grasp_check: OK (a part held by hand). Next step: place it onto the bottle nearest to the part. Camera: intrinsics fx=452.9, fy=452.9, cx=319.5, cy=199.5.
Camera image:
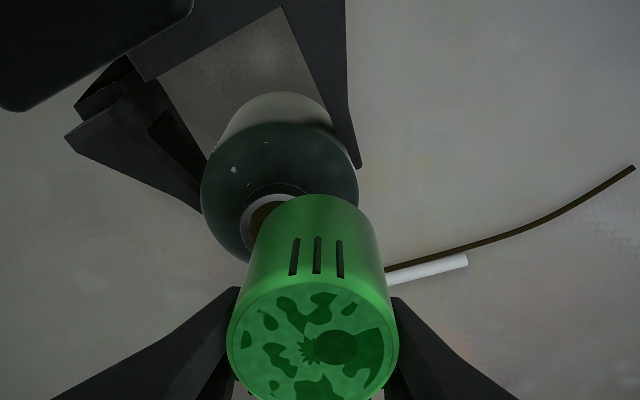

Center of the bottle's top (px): x=279, y=231
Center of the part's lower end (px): x=317, y=249
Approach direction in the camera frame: [-0.06, -0.37, 0.93]
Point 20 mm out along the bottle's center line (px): x=277, y=261
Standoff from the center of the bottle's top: 12.3 mm
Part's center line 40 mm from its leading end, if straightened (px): x=327, y=336
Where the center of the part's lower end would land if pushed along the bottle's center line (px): x=314, y=231

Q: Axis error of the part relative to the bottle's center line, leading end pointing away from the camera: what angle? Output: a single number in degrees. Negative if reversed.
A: 0.1

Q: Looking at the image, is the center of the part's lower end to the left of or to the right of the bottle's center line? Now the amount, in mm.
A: Right, 11.7 mm

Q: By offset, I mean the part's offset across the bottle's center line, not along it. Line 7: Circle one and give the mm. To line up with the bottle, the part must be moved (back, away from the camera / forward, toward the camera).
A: Forward, toward the camera, 0.8 mm

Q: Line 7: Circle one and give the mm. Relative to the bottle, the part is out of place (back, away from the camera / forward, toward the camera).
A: Back, away from the camera, 0.8 mm
